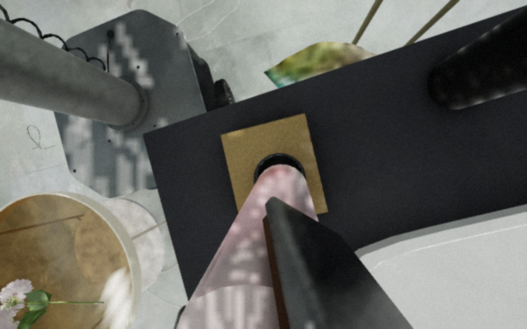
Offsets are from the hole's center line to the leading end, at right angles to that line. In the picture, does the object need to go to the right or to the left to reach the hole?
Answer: It needs to go to the left.
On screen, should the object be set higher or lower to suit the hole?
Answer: higher
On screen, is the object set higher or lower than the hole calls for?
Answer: lower
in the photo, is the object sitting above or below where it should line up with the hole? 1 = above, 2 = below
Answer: 2
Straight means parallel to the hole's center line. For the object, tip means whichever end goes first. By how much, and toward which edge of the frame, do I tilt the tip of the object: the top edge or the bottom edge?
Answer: 10.8° toward the bottom edge
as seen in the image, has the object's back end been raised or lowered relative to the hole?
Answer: it's been lowered.
